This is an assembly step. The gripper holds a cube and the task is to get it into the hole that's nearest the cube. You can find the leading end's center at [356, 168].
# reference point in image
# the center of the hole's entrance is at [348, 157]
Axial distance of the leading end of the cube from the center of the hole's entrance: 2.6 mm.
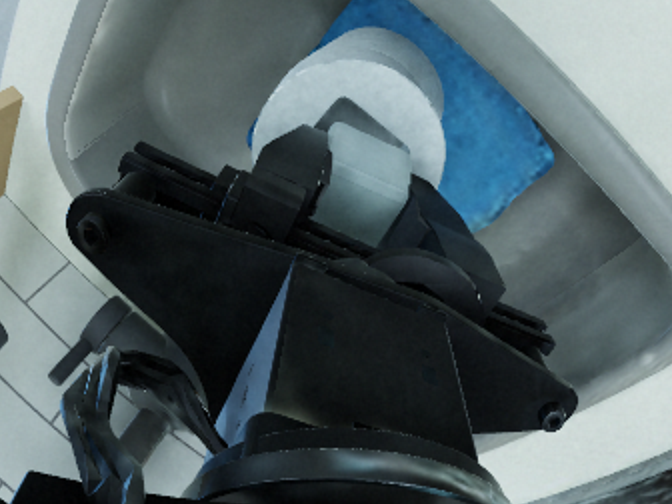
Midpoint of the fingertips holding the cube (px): [350, 190]
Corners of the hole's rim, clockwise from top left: [342, 92], [414, 152], [354, 217], [282, 163]
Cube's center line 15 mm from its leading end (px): [351, 197]
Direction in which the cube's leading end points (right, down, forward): [0.05, -0.55, 0.83]
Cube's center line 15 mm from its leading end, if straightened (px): [357, 187]
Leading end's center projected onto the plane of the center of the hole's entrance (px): [356, 165]
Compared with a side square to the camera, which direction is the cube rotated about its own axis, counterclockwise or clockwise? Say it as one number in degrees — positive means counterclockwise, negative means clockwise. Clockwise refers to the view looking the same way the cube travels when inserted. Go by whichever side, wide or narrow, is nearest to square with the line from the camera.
-15.2
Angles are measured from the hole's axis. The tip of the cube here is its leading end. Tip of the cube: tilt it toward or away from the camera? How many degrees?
Away, 10.7°
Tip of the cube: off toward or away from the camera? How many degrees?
Toward, 10.7°
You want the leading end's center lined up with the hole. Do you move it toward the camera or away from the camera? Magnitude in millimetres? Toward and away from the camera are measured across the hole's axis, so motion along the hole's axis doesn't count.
2.6 mm toward
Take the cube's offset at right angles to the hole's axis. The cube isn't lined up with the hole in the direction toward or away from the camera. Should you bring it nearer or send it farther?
Nearer
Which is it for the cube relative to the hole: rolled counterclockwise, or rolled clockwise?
Counterclockwise
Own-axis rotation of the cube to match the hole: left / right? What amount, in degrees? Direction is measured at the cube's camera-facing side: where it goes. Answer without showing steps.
14.9° right
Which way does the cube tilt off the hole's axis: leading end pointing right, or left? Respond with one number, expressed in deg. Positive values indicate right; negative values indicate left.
6.3
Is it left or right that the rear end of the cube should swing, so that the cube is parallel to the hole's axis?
Right
